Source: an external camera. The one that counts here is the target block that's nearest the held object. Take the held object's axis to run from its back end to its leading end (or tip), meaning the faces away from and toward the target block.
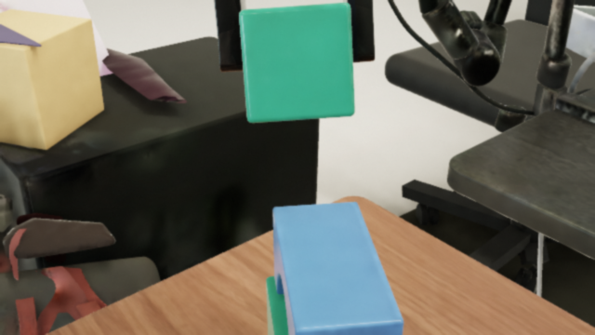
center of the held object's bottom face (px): (302, 104)
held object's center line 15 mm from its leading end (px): (298, 55)
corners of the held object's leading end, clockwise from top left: (262, 95), (344, 89), (355, 117), (247, 124)
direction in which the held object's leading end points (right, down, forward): [0.07, 0.97, 0.23]
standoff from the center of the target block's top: 36 mm
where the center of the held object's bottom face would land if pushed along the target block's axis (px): (301, 203)
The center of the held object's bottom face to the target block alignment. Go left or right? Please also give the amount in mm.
right, 10 mm
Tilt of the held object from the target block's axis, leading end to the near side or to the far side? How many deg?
near side, 15°
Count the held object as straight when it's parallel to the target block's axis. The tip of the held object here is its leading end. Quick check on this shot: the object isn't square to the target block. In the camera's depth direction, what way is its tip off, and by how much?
Toward the camera, 15°
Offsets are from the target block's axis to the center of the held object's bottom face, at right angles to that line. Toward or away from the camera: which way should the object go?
Toward the camera
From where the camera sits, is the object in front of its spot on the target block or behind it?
behind
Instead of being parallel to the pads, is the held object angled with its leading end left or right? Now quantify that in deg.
0°
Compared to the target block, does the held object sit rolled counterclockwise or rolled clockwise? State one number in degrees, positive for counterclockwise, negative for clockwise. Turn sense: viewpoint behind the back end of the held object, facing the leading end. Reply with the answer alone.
-8
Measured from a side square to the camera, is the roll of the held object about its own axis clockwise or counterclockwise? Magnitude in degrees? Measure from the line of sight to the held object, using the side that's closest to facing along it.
clockwise, 1°
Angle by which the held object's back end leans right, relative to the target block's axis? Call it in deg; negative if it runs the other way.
-5
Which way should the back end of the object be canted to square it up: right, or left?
It should be canted right.
